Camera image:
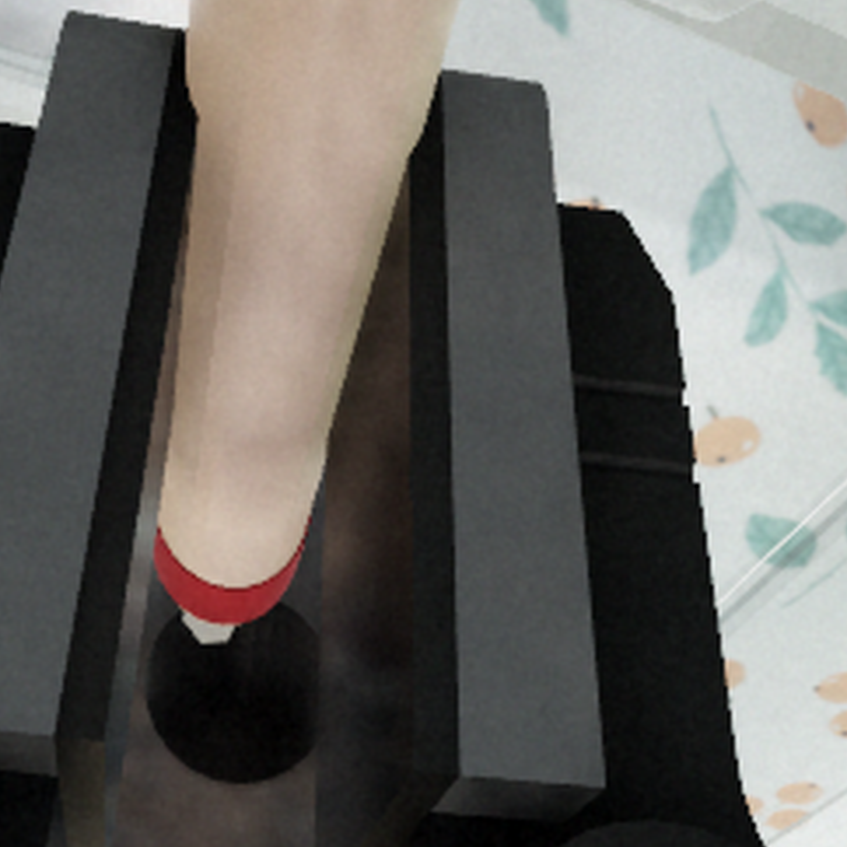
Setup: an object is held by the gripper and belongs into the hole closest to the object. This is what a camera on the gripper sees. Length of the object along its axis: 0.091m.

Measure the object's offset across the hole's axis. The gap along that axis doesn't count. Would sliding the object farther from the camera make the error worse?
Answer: Yes
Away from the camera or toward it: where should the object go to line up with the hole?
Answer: Toward it
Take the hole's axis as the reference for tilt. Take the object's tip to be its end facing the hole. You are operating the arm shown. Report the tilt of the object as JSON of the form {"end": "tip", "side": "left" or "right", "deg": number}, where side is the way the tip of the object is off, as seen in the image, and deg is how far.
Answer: {"end": "tip", "side": "left", "deg": 3}
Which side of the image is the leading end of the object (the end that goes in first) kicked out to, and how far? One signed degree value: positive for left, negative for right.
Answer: 3°
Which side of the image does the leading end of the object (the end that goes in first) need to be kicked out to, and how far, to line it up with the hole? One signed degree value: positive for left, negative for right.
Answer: -3°
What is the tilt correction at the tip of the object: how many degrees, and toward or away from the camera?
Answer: 11° toward the camera
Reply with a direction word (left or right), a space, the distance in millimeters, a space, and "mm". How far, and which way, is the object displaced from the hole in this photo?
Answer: left 3 mm
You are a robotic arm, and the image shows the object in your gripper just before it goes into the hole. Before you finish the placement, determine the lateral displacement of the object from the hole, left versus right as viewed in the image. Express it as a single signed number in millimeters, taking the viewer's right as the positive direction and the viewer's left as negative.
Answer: -3 mm
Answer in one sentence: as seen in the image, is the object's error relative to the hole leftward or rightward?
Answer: Its error is leftward.
